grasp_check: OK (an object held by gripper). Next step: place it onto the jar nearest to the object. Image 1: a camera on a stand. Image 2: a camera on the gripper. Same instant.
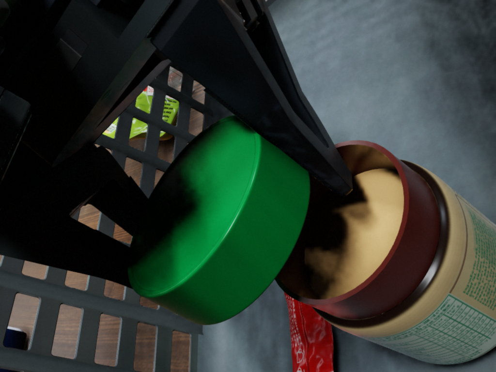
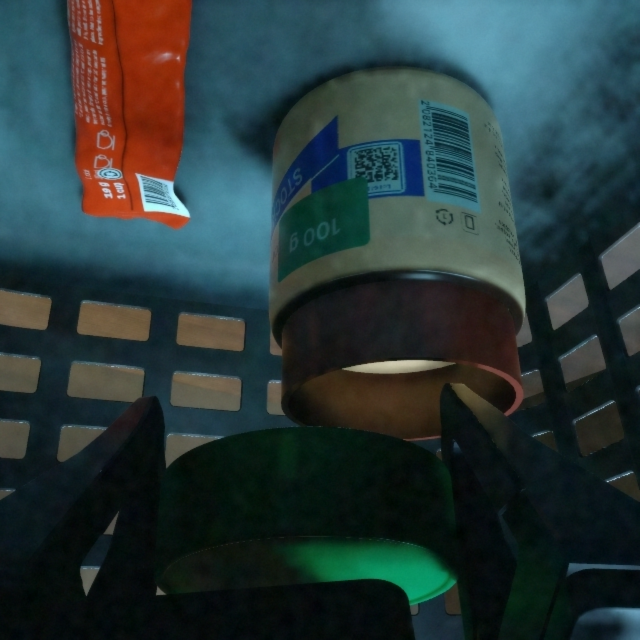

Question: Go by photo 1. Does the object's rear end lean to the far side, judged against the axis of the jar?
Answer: yes

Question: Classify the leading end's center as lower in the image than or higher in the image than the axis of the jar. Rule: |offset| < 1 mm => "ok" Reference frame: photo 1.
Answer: lower

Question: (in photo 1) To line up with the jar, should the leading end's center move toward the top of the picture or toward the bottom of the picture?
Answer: up

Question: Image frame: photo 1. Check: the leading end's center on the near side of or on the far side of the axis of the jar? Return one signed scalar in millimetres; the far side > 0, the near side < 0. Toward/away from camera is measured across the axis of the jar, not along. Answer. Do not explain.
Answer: 14

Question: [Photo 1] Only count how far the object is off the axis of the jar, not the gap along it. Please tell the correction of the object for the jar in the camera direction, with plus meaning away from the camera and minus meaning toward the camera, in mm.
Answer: -14 mm

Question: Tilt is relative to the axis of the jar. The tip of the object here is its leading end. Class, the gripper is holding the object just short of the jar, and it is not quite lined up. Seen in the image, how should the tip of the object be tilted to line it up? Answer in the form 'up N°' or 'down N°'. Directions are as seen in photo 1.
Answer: up 5°

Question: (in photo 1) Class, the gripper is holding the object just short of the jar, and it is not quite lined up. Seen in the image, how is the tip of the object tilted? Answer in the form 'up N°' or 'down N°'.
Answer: down 5°
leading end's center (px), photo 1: (236,230)
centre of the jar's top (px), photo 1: (329,218)
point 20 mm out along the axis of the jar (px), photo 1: (290,195)
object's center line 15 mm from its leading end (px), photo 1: (202,208)
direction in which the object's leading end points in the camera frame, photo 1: [0.72, 0.50, 0.48]
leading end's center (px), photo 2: (306,489)
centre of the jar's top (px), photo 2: (400,405)
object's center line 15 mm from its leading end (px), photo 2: (307,555)
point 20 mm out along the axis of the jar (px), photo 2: (405,486)
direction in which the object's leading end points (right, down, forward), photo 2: [-0.02, -0.82, 0.57]
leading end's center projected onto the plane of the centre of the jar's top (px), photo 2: (307,401)
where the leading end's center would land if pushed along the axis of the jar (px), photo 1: (280,250)

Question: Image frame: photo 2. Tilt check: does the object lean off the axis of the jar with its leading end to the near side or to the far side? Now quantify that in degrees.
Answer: 8 degrees to the far side

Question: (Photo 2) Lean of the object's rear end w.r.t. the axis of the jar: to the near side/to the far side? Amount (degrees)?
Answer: 8 degrees to the near side
